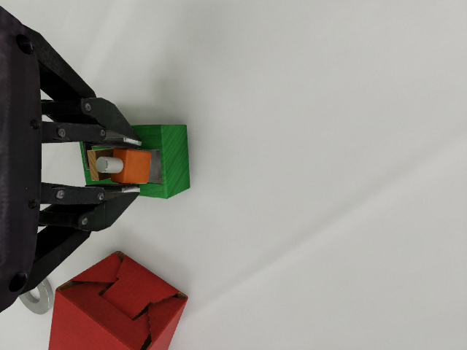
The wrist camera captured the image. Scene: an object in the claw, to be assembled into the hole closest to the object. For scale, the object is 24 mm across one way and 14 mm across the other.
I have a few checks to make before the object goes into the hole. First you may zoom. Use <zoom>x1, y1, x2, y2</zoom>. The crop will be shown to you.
<zoom>70, 120, 170, 220</zoom>
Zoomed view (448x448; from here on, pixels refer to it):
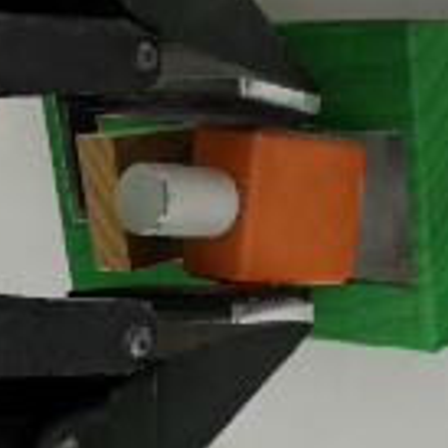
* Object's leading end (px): (332, 207)
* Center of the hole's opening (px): (366, 207)
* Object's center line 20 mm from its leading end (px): (236, 203)
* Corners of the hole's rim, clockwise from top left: (320, 129), (399, 130), (413, 285), (335, 279)
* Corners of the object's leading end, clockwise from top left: (310, 136), (371, 144), (355, 280), (295, 269)
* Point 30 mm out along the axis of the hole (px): (225, 242)
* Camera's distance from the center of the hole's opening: 18.3 cm
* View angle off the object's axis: 43 deg
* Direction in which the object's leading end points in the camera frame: [0.36, 0.00, 0.93]
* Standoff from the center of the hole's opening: 0.0038 m
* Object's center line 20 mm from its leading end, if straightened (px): (238, 230)
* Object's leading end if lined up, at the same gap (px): (351, 211)
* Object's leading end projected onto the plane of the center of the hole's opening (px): (348, 204)

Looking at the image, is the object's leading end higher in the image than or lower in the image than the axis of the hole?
Higher

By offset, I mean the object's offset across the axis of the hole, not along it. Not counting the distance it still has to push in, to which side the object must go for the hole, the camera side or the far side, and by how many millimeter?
To the camera side, 3.6 mm.

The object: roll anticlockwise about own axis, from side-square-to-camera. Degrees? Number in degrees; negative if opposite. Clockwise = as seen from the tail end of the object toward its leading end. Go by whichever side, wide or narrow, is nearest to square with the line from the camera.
-5

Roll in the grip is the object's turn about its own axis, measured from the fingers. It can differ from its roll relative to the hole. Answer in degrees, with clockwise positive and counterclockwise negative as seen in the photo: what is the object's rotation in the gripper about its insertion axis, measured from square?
+6°

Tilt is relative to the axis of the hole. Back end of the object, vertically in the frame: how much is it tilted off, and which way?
12°, up

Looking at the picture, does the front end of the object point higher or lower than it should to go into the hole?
lower

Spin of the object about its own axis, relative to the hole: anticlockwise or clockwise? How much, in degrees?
5 deg clockwise

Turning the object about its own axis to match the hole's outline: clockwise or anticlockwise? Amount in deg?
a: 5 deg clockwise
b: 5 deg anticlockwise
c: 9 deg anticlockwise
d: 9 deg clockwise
b
